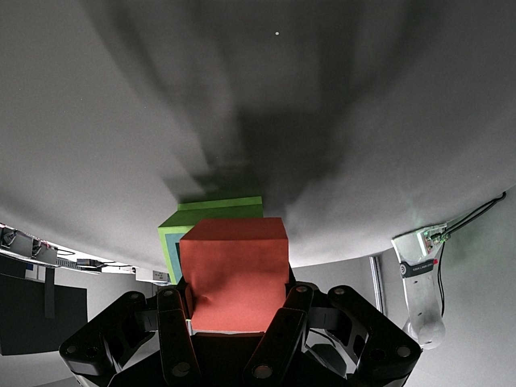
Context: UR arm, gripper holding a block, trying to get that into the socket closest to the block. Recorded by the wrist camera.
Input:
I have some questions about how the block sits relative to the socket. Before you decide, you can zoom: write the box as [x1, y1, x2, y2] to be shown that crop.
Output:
[130, 100, 360, 330]
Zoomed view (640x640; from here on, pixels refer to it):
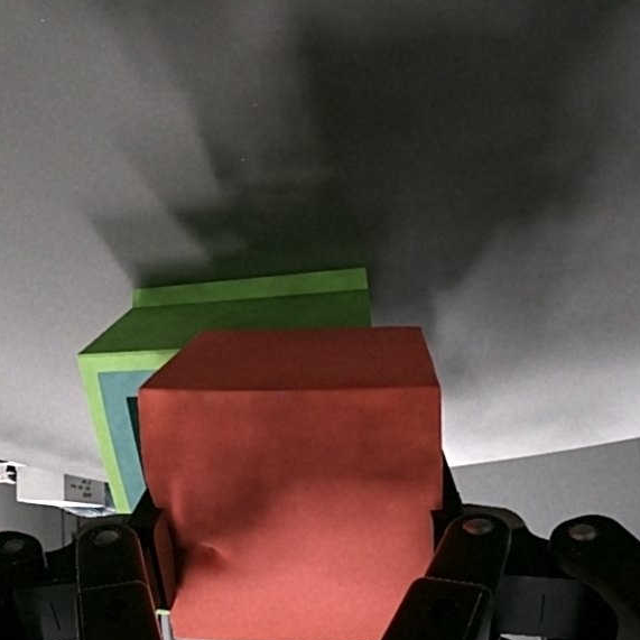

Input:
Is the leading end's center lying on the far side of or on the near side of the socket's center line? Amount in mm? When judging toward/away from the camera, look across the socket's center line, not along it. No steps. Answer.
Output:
26.0 mm to the near side

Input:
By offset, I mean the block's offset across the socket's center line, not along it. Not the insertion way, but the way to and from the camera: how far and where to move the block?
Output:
26.0 mm farther from the camera

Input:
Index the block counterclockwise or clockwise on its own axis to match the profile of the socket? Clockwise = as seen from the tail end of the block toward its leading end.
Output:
counterclockwise

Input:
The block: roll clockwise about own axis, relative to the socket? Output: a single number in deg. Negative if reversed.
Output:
+3

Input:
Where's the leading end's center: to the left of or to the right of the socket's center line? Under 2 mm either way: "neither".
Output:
right

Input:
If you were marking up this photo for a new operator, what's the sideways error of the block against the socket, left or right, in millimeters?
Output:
Right, 18.1 mm

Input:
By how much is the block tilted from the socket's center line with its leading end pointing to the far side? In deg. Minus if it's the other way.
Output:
+5
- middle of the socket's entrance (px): [242, 489]
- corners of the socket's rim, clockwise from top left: [124, 396], [334, 384], [354, 566], [169, 570]
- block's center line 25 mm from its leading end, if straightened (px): [311, 484]
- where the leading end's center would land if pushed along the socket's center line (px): [317, 429]
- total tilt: 5°
